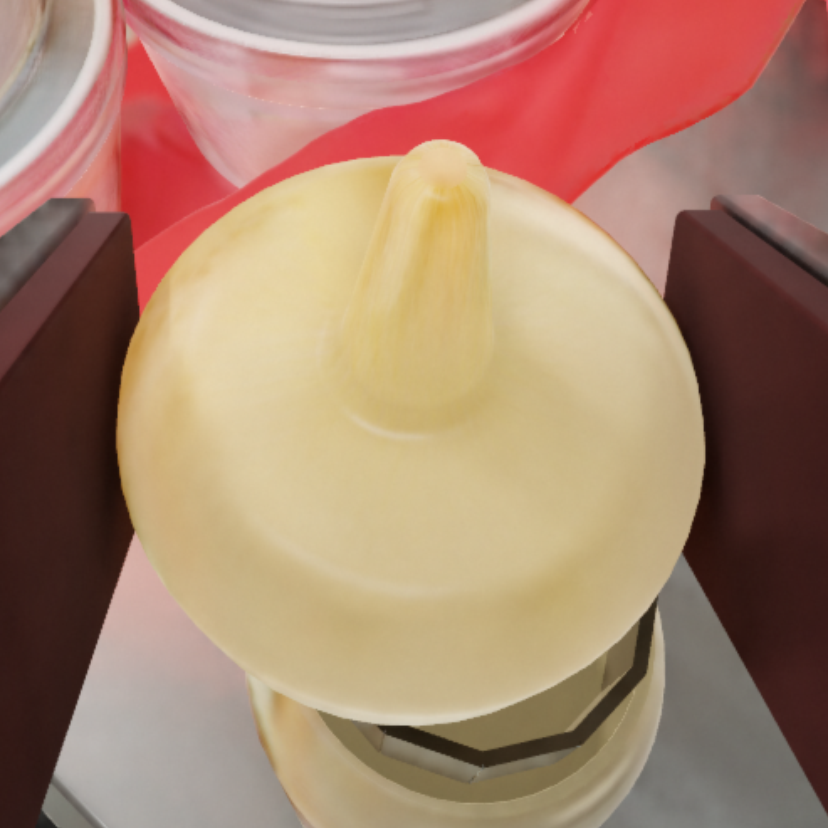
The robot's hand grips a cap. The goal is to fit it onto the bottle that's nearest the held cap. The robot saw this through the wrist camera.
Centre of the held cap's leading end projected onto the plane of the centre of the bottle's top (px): (389, 542)
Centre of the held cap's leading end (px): (398, 454)
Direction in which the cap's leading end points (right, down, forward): [0.03, 0.41, 0.91]
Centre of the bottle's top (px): (477, 571)
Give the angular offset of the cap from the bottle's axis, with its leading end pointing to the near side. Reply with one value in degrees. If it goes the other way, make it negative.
-6
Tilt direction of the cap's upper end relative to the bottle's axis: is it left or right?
Right
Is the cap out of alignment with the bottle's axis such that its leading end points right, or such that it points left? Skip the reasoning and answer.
Left
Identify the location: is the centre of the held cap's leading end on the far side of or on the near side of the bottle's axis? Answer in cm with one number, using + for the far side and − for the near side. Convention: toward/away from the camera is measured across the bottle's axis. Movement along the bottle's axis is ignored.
+0.1
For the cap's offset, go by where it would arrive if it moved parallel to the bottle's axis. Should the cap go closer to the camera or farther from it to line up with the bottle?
Closer
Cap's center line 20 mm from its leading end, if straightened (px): (411, 328)
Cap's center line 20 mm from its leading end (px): (413, 359)
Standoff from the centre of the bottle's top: 2.2 cm
